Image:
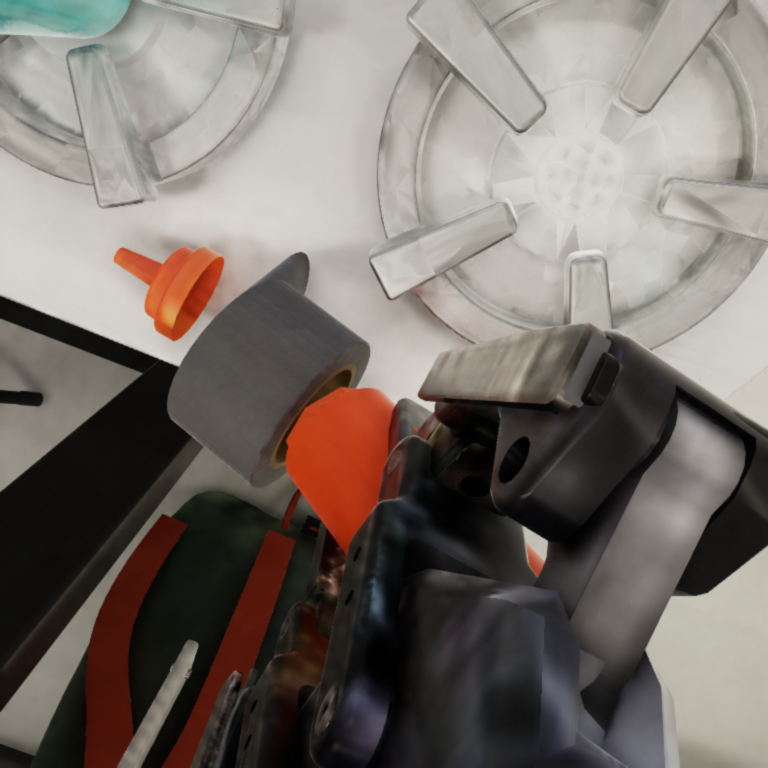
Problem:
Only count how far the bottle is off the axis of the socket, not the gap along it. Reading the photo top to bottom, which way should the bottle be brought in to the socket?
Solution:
Toward the bottom
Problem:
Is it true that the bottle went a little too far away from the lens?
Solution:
No
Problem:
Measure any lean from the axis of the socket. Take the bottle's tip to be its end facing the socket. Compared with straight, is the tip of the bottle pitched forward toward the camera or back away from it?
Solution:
The tip is pitched back away from the camera.
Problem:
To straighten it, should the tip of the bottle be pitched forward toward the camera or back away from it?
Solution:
The tip should be pitched forward toward the camera.
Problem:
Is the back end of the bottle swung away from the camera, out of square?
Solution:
No
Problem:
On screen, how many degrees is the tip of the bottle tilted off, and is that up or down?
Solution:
11°, up
